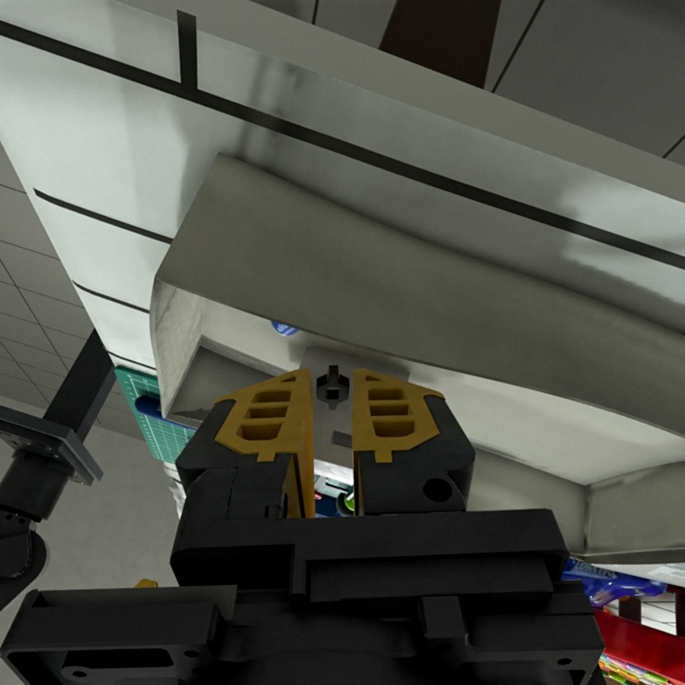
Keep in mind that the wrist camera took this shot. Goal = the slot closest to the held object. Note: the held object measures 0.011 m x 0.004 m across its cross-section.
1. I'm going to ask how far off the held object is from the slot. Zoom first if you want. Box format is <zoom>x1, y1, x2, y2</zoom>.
<zoom>260, 360, 390, 490</zoom>
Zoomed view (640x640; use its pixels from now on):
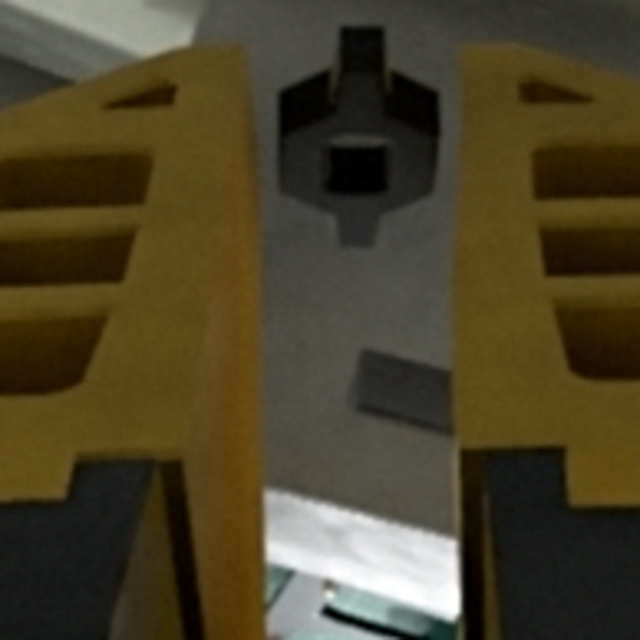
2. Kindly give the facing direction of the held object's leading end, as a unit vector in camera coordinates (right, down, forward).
[-0.04, 0.59, 0.81]
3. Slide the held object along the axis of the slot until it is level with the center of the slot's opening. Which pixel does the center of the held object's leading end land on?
(345, 364)
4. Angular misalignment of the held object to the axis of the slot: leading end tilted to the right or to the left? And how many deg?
1 degree right
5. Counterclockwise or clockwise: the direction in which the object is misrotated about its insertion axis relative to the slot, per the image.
counterclockwise
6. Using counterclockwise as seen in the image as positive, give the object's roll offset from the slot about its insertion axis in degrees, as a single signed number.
16
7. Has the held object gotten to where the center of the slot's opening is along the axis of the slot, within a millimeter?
No
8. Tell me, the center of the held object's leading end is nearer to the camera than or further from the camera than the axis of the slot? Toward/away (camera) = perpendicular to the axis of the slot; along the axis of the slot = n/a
Further
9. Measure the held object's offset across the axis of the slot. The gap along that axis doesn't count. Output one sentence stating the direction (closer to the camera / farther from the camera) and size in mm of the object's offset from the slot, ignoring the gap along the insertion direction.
The object is 2.0 mm farther from the camera.
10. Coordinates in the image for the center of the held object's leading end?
(353, 227)
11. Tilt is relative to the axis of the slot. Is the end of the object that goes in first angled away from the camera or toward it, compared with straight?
toward
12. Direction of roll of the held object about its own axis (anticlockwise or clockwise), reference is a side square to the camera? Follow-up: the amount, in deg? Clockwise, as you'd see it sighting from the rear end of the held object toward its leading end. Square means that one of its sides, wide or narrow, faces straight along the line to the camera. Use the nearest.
3 degrees anticlockwise
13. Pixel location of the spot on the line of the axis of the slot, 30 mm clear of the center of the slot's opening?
(444, 260)
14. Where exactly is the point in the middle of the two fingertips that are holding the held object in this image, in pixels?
(356, 127)
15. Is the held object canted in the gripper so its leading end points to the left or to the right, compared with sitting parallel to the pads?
Left
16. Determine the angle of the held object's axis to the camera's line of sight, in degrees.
29
